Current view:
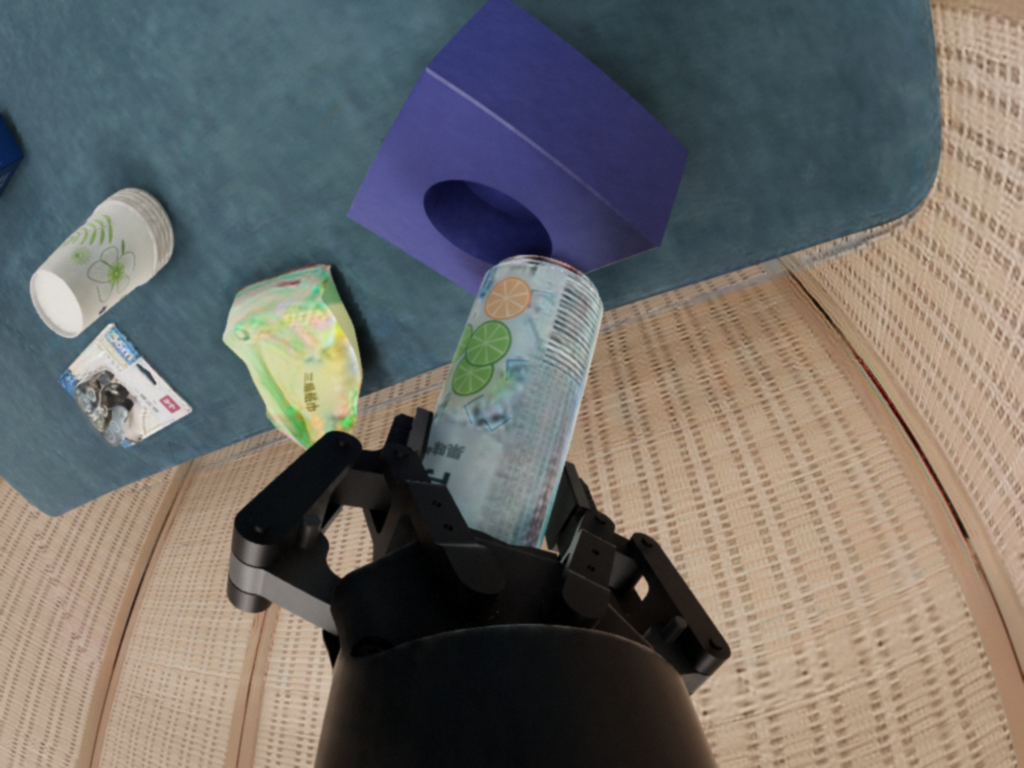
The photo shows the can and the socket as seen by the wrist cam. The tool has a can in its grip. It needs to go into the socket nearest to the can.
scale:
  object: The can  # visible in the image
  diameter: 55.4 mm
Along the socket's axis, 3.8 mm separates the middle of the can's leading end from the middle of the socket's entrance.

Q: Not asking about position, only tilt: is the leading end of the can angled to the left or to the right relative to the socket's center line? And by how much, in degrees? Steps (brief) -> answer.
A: Leading end at (545,288)
50 mm back along its center line: (514,388)
If it were straight, that would be at (501,387)
The difference has a component of 11.2 px to the right
At about 2.41 px/mm, that's 11.2 / 2.41 = 4.6 mm
Its rear end leans asin(4.6 / 50) = 5° that way, so its leading end points to the left
Final answer: left, 5°
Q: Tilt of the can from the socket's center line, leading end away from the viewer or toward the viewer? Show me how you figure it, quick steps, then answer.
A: Leading end at (545,288)
50 mm back along its center line: (514,388)
If it were straight, that would be at (501,387)
The difference has a component of 3.0 px toward the viewer
At about 0.63 px/mm, that's 3.0 / 0.63 = 4.8 mm
Its rear end leans asin(4.8 / 50) = 6° that way, so its leading end points away from the viewer
Final answer: away
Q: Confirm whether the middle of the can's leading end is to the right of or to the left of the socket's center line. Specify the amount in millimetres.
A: right, 34.6 mm
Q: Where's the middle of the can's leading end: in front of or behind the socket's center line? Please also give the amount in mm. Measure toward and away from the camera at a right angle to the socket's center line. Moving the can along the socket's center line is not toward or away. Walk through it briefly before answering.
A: Leading end at (545,288), socket at (486,228)
Gap along the axis ≈ 3.8 mm
Pushed straight in, it lands at (548,281)
Its miss has a component of 20.8 px away from the viewer
Scale that way ≈ 1.1 px/mm
Offset = 20.8 / 1.1 = 18.9 mm
Final answer: behind, 18.9 mm
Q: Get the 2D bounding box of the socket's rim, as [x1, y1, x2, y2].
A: [423, 180, 551, 269]
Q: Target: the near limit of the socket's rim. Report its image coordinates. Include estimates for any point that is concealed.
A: (498,190)
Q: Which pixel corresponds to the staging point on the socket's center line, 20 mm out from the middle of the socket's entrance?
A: (465,266)
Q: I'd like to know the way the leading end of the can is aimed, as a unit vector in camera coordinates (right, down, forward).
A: [0.28, -0.90, 0.33]
